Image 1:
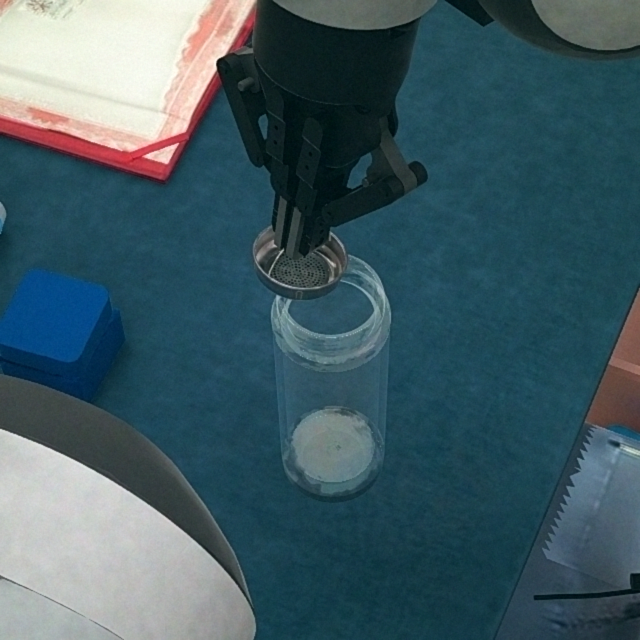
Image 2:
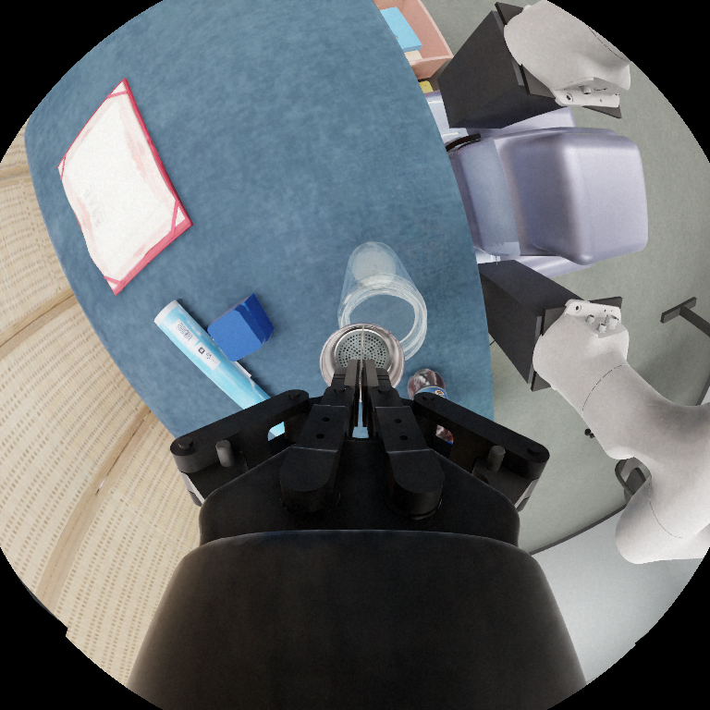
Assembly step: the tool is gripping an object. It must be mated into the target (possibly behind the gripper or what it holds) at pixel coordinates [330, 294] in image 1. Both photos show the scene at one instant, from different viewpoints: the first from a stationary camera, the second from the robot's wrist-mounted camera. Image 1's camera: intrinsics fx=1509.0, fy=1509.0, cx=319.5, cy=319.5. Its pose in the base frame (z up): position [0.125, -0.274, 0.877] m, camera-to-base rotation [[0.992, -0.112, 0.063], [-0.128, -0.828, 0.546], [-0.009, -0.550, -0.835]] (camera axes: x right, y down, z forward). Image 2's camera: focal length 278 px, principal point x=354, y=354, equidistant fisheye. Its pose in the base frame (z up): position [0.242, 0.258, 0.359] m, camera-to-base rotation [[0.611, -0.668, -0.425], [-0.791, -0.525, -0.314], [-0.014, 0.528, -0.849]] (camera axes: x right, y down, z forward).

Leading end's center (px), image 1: x=297, y=273
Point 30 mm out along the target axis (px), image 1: x=330, y=262
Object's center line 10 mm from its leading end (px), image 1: x=299, y=260
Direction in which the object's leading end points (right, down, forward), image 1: [-0.13, 0.66, 0.74]
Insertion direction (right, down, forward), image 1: [0.01, 0.55, 0.84]
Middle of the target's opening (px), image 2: x=384, y=331
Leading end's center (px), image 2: x=362, y=356
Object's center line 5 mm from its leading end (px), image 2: x=362, y=359
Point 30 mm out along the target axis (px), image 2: x=388, y=354
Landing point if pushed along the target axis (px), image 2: x=362, y=344
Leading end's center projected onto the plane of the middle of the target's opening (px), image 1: x=297, y=289

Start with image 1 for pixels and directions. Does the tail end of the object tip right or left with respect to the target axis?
Right

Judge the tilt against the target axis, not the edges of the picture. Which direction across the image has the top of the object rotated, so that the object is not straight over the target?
Right

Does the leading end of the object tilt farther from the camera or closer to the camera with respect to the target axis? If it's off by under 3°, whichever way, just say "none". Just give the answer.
Closer

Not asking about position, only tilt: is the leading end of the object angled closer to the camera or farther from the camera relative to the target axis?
Closer

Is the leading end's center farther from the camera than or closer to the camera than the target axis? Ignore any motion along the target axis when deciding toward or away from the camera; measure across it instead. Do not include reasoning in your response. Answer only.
Farther

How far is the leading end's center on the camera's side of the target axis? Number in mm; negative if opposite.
-4

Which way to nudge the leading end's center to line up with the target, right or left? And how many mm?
Right, 18 mm

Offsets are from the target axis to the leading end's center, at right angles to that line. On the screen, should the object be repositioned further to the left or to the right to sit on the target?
It should be repositioned further to the right.

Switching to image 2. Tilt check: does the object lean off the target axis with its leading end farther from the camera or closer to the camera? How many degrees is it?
Farther, 12°
